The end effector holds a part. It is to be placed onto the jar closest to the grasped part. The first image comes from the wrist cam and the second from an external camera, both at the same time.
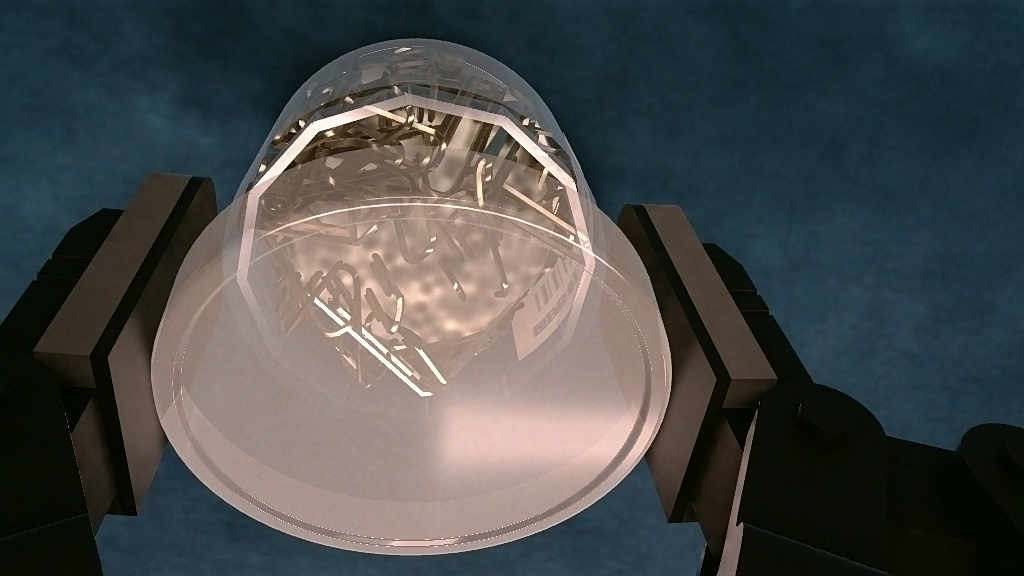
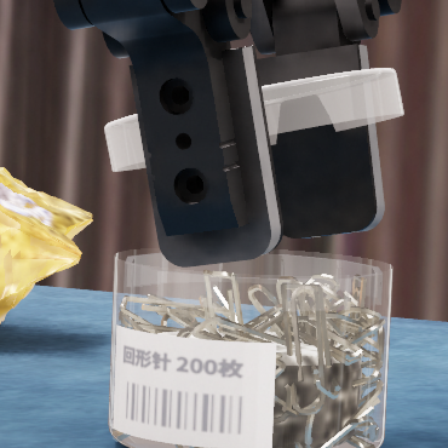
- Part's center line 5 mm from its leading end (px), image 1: [418, 384]
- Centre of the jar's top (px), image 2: [253, 265]
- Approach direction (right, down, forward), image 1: [-0.09, -0.43, 0.90]
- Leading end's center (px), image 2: [258, 142]
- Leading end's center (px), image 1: [419, 354]
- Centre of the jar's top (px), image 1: [418, 271]

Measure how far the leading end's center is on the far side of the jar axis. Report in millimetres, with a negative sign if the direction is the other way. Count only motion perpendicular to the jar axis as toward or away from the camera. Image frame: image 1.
+0.1

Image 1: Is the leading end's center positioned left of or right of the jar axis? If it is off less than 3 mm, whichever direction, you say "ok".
ok
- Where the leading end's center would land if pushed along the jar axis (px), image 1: [419, 272]
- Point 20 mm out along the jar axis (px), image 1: [418, 338]
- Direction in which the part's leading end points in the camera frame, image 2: [0.19, 0.98, 0.03]
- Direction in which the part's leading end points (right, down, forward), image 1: [-0.07, -0.64, 0.77]
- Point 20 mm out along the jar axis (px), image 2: [258, 162]
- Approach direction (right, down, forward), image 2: [-0.04, 0.99, 0.11]
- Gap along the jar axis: 23.7 mm

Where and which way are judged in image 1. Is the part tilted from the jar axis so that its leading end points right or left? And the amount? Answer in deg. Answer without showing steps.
0°

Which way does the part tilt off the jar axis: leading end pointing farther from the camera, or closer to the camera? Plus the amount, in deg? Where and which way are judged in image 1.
Closer, 14°

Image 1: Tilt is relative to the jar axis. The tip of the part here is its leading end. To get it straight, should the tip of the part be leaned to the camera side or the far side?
Lean it 14° to the far side.
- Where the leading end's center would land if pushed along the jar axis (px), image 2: [253, 265]

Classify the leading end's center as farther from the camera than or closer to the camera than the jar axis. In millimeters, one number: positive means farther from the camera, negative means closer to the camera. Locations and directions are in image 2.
-0.1
